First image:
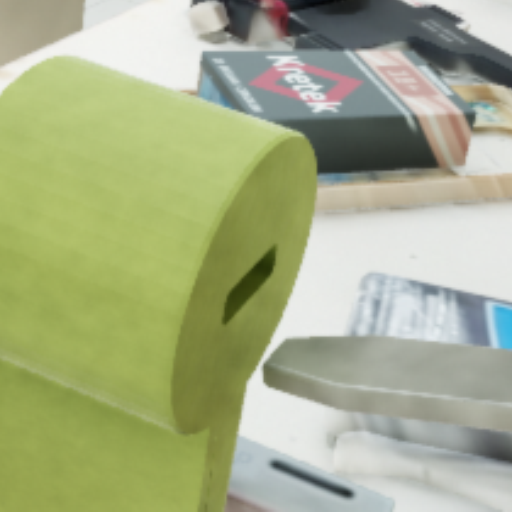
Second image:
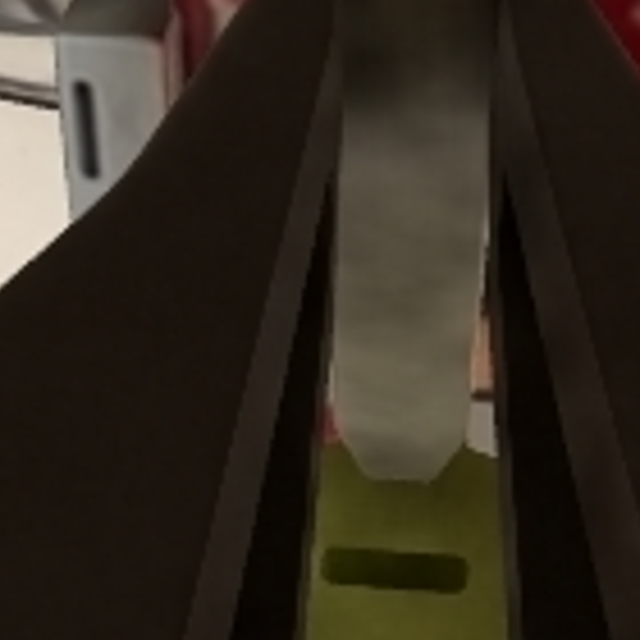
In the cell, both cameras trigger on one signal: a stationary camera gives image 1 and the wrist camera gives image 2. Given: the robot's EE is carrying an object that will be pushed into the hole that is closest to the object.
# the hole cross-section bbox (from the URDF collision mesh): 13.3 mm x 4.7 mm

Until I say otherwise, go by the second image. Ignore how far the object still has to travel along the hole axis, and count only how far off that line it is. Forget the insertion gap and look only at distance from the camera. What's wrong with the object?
Too far from the camera.
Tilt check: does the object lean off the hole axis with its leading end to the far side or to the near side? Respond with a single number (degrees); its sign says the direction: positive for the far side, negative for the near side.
18
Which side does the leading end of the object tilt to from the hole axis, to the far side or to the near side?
Far side
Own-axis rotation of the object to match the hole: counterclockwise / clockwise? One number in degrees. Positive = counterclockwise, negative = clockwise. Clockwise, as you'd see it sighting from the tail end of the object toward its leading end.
0
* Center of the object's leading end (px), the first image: (272, 361)
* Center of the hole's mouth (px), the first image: (250, 283)
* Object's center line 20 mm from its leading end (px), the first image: (432, 379)
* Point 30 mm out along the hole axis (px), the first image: (498, 378)
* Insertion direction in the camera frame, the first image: [-0.92, -0.30, 0.25]
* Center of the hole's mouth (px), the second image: (394, 570)
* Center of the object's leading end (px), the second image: (399, 467)
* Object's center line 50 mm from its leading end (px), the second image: (408, 184)
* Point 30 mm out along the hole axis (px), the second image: (398, 342)
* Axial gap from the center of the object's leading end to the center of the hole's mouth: 4.1 mm
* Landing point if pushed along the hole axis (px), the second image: (399, 495)
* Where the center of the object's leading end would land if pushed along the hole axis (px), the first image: (241, 349)
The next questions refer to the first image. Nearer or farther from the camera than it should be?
farther
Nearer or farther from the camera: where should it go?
nearer
